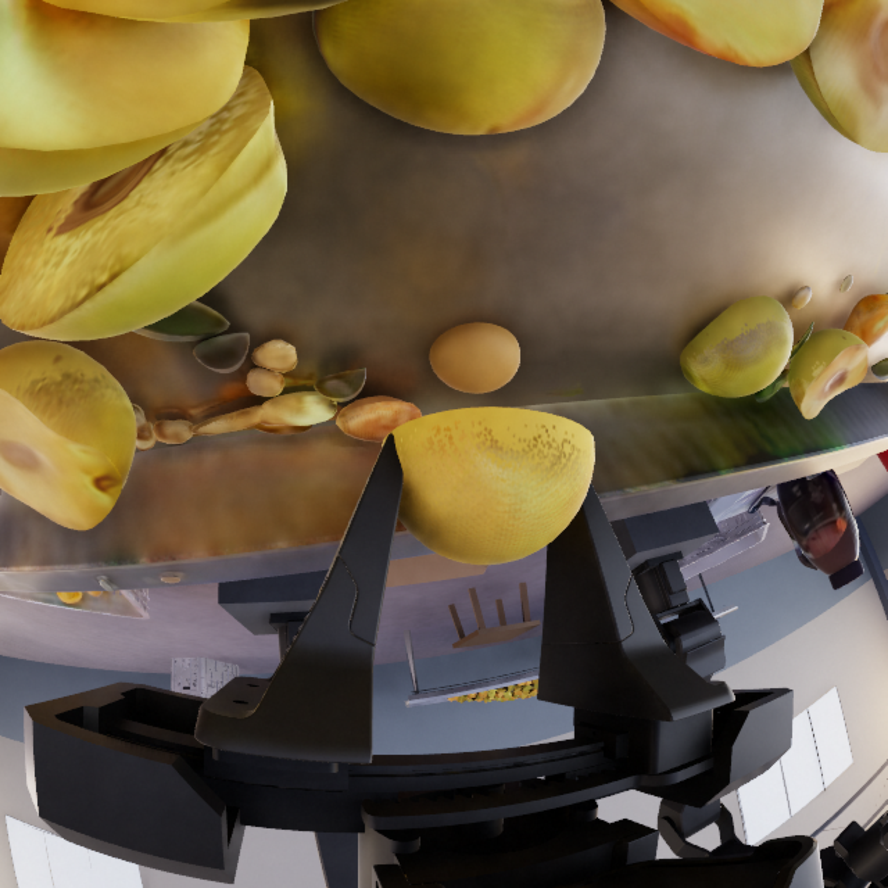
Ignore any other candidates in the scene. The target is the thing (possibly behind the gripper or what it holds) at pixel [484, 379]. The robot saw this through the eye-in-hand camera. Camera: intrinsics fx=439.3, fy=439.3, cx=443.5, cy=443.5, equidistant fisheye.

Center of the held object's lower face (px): [488, 454]
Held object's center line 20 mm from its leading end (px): [486, 526]
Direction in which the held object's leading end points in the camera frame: [0.06, -0.93, 0.36]
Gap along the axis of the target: 32 mm
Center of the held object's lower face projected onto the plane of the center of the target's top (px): [464, 371]
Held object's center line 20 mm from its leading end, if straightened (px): [507, 519]
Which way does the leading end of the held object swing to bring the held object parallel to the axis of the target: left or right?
Left
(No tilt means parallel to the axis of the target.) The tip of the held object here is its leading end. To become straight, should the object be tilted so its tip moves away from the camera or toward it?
It should be tilted so its tip moves away from the camera.
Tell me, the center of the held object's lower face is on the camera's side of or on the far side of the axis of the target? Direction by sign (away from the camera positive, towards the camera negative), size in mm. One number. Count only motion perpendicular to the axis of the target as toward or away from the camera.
-7
